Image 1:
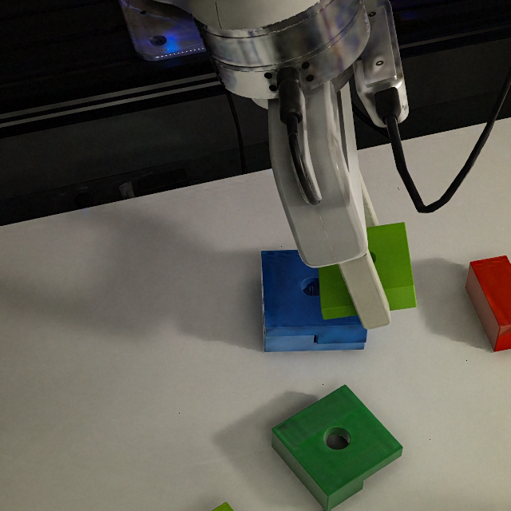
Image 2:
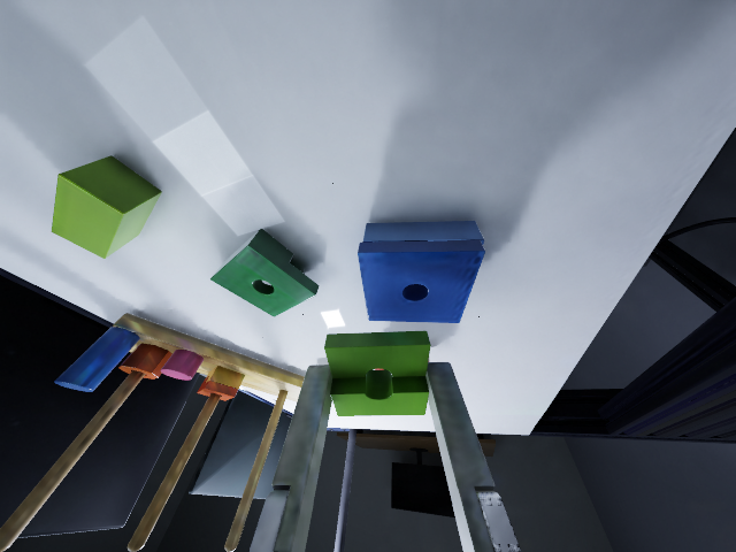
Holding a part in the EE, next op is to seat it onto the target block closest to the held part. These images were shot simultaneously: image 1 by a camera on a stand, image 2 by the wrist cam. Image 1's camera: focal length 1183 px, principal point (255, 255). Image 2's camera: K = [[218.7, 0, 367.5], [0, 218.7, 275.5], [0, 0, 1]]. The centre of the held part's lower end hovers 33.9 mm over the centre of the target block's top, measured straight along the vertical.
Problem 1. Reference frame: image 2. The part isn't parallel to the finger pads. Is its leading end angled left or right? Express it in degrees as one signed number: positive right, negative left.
0
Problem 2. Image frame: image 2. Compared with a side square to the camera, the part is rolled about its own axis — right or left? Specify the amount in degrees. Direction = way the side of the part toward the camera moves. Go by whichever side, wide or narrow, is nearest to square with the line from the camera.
Left, 1°
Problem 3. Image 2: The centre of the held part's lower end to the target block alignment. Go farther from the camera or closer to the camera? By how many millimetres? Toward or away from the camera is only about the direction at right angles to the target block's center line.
Closer, 32.0 mm
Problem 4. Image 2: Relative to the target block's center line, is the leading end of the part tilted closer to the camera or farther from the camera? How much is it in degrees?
Farther, 10°
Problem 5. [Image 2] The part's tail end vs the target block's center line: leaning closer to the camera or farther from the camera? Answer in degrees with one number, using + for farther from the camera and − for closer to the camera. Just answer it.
-10
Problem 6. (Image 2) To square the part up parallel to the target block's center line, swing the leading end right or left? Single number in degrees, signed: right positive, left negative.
6
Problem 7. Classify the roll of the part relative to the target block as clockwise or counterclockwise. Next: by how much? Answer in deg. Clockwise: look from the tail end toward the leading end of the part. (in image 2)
Clockwise, 1°
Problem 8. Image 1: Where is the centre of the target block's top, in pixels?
(313, 286)
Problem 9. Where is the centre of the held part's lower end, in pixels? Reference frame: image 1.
(366, 280)
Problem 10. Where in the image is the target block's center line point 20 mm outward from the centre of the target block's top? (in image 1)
(314, 267)
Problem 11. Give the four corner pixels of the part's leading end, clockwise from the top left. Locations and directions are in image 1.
(318, 255), (407, 243), (417, 307), (323, 320)
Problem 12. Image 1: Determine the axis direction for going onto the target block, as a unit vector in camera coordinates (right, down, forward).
[0.00, 0.66, 0.76]
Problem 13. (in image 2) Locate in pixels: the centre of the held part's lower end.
(378, 362)
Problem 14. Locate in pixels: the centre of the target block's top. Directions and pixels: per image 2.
(415, 292)
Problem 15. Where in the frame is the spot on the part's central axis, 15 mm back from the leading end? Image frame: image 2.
(378, 384)
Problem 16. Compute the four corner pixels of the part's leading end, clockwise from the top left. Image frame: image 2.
(326, 333), (427, 330), (419, 385), (340, 387)
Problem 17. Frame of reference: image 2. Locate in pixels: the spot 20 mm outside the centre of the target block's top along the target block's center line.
(417, 318)
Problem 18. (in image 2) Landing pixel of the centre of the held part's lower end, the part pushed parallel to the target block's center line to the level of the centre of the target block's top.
(380, 319)
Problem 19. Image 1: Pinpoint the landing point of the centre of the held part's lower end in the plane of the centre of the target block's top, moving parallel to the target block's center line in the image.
(363, 312)
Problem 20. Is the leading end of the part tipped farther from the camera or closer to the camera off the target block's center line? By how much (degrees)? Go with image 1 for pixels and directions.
Closer, 4°
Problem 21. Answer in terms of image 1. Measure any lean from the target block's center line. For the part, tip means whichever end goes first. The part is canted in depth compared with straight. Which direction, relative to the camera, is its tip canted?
Toward the camera
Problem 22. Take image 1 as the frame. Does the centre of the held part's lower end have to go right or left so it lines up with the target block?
Left
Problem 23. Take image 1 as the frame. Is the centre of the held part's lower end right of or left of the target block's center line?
Right
